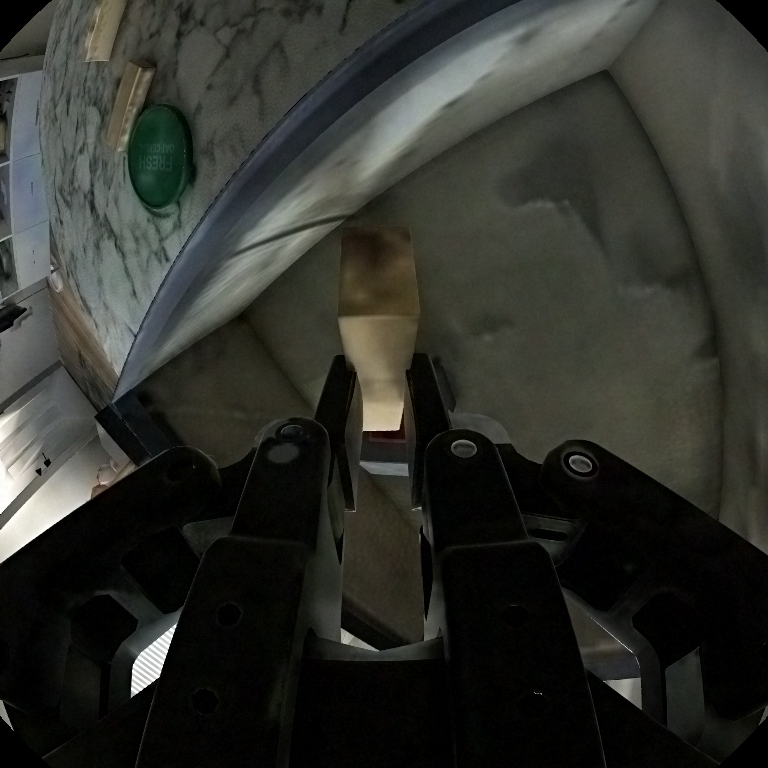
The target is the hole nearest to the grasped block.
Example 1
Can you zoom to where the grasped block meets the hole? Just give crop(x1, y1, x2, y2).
crop(180, 240, 480, 540)
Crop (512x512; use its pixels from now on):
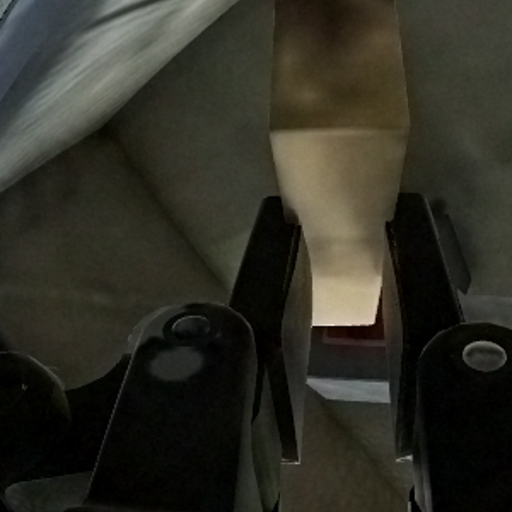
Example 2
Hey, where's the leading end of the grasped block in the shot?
[338, 274]
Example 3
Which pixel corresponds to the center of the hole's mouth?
[363, 293]
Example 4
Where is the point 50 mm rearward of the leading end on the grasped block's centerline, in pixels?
[329, 157]
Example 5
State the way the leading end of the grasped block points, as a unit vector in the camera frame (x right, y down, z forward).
[0.01, 0.40, 0.92]
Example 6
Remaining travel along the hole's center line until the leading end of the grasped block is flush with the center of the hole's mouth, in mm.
23.5 mm
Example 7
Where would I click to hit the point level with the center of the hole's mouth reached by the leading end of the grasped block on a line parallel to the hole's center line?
[366, 313]
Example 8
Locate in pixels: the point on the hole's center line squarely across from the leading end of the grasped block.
[335, 251]
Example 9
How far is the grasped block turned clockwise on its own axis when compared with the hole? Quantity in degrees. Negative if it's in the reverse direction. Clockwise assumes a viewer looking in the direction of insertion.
-9
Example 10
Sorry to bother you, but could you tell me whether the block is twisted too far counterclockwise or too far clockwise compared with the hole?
Counterclockwise
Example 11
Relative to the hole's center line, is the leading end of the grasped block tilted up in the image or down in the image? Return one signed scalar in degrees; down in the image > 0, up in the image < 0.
-6
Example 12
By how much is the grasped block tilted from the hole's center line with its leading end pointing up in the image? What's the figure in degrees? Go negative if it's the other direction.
+6
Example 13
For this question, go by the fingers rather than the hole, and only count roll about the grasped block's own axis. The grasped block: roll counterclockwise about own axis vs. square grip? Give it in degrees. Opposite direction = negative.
+2
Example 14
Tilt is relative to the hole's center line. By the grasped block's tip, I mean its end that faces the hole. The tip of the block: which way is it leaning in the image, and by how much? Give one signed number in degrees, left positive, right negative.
16°
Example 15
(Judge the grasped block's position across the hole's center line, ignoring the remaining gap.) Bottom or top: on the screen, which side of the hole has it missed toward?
bottom
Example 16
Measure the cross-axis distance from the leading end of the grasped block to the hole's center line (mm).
6.1 mm
